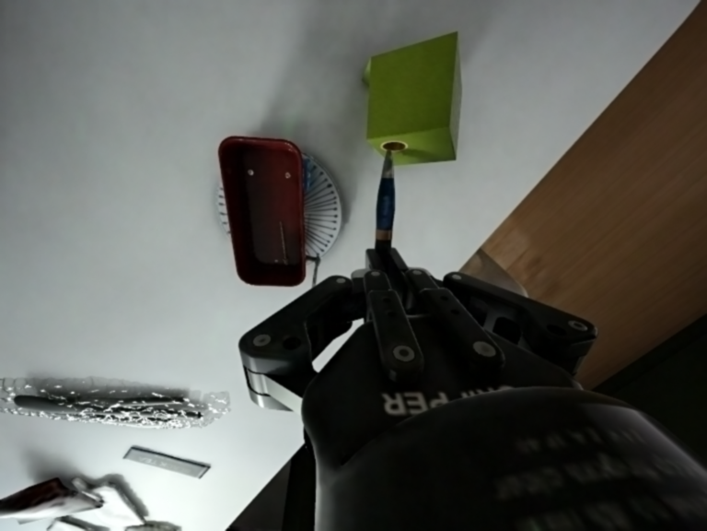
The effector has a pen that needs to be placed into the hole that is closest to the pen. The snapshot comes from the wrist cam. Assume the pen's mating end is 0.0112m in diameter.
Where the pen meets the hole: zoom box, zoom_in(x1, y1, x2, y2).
zoom_in(330, 120, 440, 230)
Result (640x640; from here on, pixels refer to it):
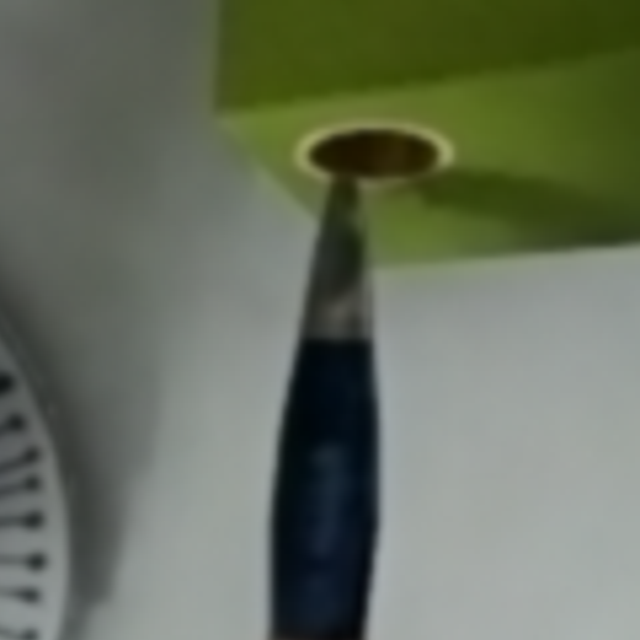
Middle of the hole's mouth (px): (373, 155)
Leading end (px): (346, 173)
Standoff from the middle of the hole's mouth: 2 mm
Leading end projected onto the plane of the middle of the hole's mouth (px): (347, 154)
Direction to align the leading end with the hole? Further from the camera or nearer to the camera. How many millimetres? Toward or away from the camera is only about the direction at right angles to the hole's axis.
0 mm
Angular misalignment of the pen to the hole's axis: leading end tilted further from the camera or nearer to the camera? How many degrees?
Nearer, 15.4°
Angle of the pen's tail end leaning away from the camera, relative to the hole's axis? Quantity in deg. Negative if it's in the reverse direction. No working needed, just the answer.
+15.4
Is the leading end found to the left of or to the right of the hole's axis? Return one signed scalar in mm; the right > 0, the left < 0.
-3
